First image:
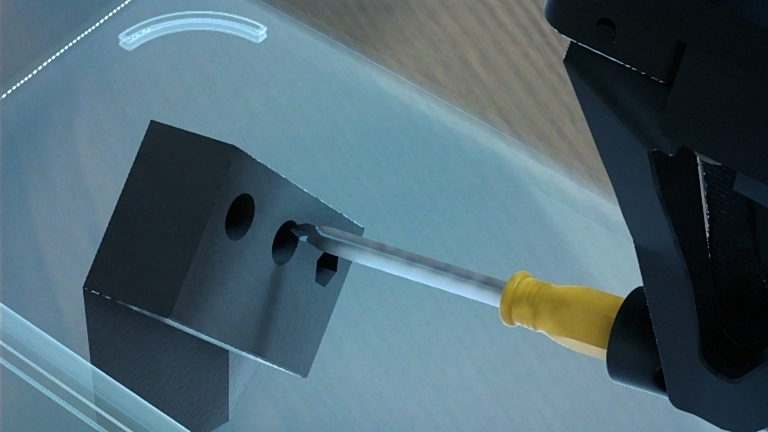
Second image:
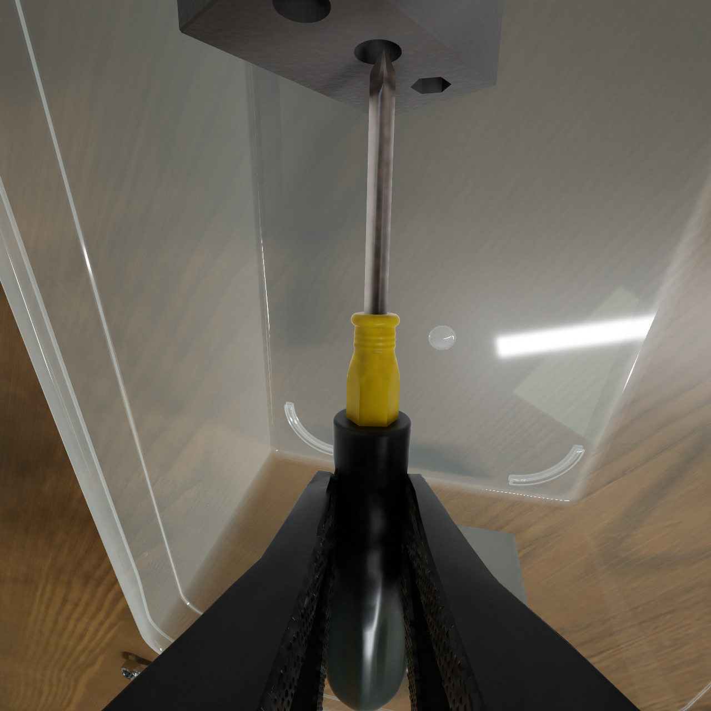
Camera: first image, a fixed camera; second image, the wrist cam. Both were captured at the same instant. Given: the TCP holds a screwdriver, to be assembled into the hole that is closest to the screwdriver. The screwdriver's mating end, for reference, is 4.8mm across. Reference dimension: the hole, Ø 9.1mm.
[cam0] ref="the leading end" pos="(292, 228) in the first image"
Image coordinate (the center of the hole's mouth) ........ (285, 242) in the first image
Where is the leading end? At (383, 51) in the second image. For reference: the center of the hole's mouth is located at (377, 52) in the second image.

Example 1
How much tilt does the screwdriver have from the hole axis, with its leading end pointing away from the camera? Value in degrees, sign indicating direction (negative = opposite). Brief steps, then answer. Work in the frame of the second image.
If it were straight, the screwdriver would be seen about 65° from end-on
It's seen about 64° from end-on
Its back end leans 65 - 64 = 1° toward the camera, so its leading end points away from the camera
So: 1
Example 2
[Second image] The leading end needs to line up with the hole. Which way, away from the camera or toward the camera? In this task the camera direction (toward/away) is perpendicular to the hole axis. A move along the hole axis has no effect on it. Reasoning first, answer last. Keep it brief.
The second image: leading end at (383, 51), hole at (377, 52)
The first image: leading end at (292, 228), hole at (285, 242)
Let g be the gap along the axis, d the offset away from the second image's camera, and s the offset to the right in the second image
s ≈ 1.1 mm
In the second image it looks -0.2 mm out along the axis: 0.91 g + 0.42 d = -0.2
In the first image it looks -3.0 mm across the axis (down is positive): 0.72 d - 0.69 s = -3.0
Solving: g = 1.2 mm, d = -3.1 mm
So: Away
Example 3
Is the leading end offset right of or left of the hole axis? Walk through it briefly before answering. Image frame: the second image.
Leading end at (383, 51), hole at (377, 52)
Gap along the axis ≈ 1.2 mm
Pushed straight in, it lands at (383, 43)
Its miss has a component of 5.9 px right
Scale that way ≈ 5.35 px/mm
Offset = 5.9 / 5.35 = 1.1 mm
So: Right
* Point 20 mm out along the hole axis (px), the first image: (372, 271)
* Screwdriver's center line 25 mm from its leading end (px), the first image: (401, 262)
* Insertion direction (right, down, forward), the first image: [-0.84, -0.26, 0.47]
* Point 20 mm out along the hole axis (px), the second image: (374, 166)
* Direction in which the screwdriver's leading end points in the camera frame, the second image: [0.02, -0.98, -0.21]
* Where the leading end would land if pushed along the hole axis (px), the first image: (287, 226)
